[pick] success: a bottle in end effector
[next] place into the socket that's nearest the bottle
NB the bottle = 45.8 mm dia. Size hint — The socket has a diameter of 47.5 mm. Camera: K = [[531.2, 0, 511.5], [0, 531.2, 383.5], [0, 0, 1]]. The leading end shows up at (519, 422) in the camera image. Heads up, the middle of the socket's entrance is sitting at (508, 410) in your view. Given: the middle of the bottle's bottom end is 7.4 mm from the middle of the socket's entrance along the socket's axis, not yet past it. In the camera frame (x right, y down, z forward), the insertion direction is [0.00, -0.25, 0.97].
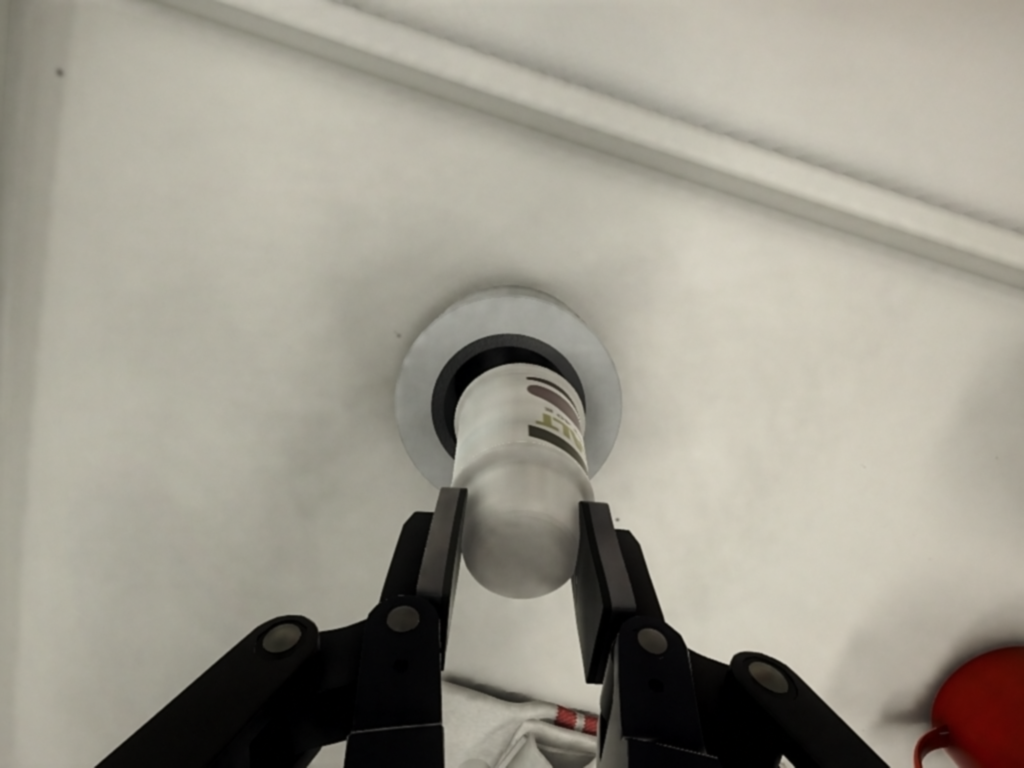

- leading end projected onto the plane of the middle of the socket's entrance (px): (519, 416)
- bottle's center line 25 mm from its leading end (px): (520, 460)
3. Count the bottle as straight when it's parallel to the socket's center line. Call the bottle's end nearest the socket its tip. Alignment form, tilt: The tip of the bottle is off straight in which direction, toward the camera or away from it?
The tip is off straight by 10° toward the camera.
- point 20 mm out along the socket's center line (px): (507, 427)
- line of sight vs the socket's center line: 17 deg
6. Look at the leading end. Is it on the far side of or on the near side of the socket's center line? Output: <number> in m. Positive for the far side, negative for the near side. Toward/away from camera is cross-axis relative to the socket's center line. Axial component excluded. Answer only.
0.0024
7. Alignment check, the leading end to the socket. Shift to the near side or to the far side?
near side
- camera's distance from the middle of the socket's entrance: 19.5 cm
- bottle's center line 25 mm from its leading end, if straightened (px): (520, 448)
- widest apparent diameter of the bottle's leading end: 129 px
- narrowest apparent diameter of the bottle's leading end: 114 px
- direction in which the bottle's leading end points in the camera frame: [0.00, -0.41, 0.91]
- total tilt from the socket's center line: 10 deg
